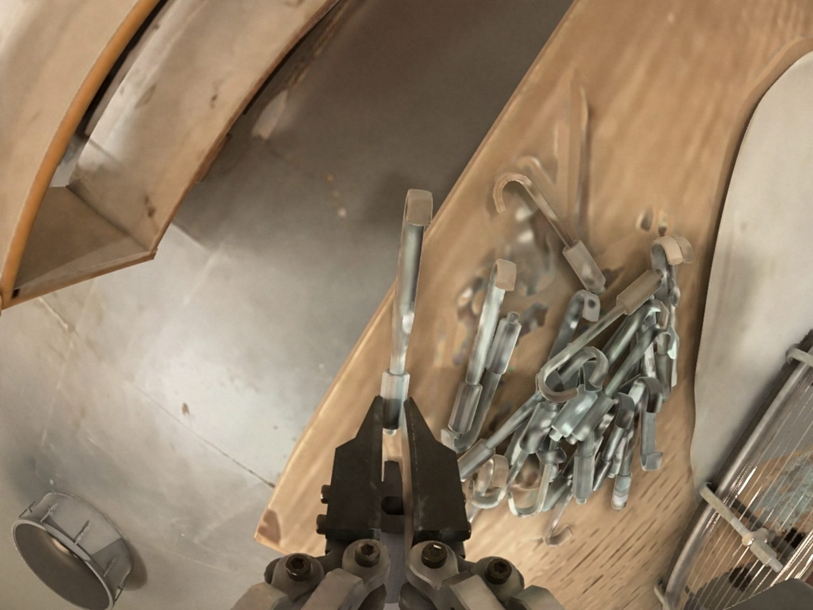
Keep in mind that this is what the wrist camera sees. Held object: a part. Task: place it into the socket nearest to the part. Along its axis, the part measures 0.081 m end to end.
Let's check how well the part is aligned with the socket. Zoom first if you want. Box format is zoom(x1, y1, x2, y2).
zoom(320, 360, 530, 570)
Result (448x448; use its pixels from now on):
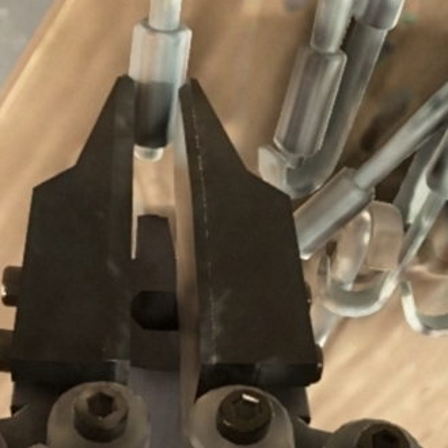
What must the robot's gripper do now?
Move the part 4.7 mm to the right and 8.1 mm nearer to the camera. Then slide it straight in.
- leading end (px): [147, 156]
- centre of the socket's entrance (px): [159, 310]
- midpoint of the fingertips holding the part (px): [154, 77]
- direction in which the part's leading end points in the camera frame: [-0.12, 0.97, 0.23]
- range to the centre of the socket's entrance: 15.4 cm
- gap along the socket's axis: 25.4 mm
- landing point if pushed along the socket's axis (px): [135, 278]
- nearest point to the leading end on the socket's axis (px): [174, 185]
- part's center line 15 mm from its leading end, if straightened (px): [156, 74]
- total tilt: 1°
